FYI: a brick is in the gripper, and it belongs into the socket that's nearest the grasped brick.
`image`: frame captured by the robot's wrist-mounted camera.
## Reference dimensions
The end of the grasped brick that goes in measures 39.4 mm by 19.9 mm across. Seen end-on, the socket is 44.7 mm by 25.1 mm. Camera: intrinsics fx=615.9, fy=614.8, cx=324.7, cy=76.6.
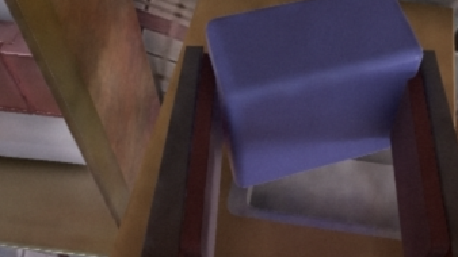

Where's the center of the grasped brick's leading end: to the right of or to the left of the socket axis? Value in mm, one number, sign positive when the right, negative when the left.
-9.4
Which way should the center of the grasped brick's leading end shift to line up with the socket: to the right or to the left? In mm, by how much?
9.4 mm right
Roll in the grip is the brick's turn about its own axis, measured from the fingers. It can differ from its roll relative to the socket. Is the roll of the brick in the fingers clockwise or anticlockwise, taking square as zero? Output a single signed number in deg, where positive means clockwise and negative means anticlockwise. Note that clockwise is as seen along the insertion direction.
-17
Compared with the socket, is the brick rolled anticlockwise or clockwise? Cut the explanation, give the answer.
anticlockwise
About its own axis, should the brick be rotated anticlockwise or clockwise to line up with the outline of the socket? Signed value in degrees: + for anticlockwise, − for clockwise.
-26
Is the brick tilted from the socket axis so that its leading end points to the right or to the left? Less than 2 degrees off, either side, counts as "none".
none
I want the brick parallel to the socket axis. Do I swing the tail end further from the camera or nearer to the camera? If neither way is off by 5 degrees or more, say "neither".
neither
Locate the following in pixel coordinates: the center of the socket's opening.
(336, 176)
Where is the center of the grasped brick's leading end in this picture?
(306, 135)
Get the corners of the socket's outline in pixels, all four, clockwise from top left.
(262, 125), (419, 149), (417, 233), (244, 207)
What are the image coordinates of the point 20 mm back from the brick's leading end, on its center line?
(310, 90)
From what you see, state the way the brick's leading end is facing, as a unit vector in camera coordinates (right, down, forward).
[-0.07, 0.56, 0.82]
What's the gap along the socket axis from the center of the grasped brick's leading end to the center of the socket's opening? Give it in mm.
18.1 mm
